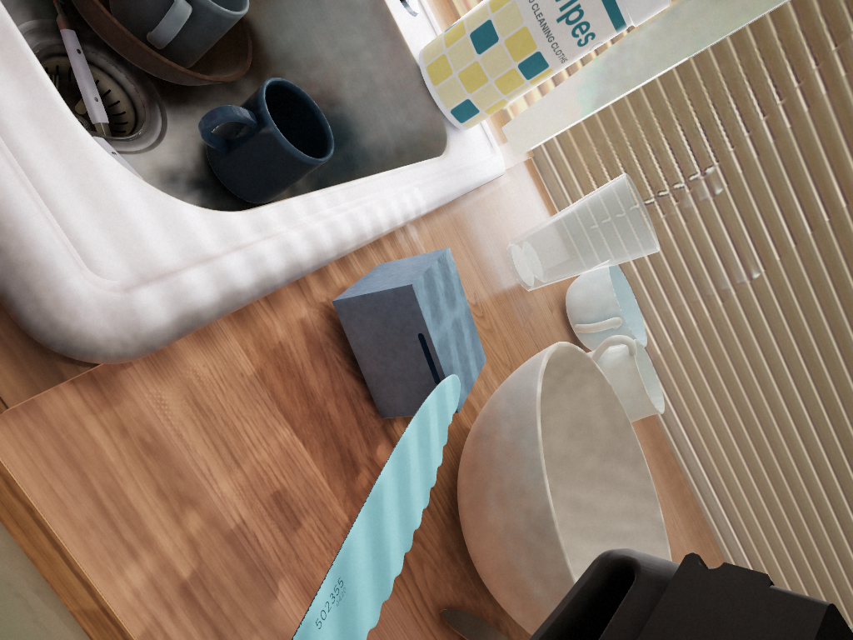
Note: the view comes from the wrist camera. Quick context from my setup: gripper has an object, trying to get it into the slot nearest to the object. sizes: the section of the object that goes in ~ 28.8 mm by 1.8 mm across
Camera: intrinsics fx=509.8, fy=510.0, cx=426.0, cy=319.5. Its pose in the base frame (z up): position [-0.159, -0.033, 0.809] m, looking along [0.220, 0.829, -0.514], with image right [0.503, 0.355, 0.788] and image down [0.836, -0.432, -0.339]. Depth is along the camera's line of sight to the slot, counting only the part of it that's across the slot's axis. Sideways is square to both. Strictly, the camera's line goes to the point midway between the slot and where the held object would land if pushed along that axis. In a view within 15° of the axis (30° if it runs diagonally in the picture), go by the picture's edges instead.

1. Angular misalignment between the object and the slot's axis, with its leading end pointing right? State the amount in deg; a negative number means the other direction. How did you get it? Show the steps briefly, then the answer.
Leading end at [458, 380]
50 mm back along its center line: [424, 445]
If it were straight, that would be at [423, 443]
The difference has a component of 2.1 px right
At about 2.38 px/mm, that's 2.1 / 2.38 = 0.9 mm
Its back end leans asin(0.9 / 50) = 1° that way, so its leading end points left
So: -1
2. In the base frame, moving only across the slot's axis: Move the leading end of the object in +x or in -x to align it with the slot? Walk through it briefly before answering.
Move right ≈ -18.2 mm, along [0.85, 0.00, 0.52]
Move away from the camera ≈ 1.5 mm, along [0.52, 0.00, -0.85]
x: -18.2 × 0.85 + 1.5 × 0.52 = -14.7 mm
So: -x
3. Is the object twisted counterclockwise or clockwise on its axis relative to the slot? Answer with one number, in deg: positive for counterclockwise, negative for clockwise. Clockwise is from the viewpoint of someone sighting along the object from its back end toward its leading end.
-6
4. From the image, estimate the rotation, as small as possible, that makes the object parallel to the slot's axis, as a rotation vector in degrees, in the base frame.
[0, 0, -1]
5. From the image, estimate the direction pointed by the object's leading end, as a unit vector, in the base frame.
[-0.02, 1.00, 0.00]
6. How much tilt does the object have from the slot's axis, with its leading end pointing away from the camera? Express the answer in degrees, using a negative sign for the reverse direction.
-1
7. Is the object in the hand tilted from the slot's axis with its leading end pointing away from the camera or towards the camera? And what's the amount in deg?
Towards, 1 degree
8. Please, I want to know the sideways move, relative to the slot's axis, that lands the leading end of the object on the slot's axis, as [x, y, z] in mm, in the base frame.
[-14.8, 0.0, -10.8]
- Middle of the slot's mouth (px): [429, 359]
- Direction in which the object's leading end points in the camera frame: [0.35, -0.45, 0.82]
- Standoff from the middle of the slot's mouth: 3.3 mm
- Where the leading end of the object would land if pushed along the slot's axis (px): [460, 376]
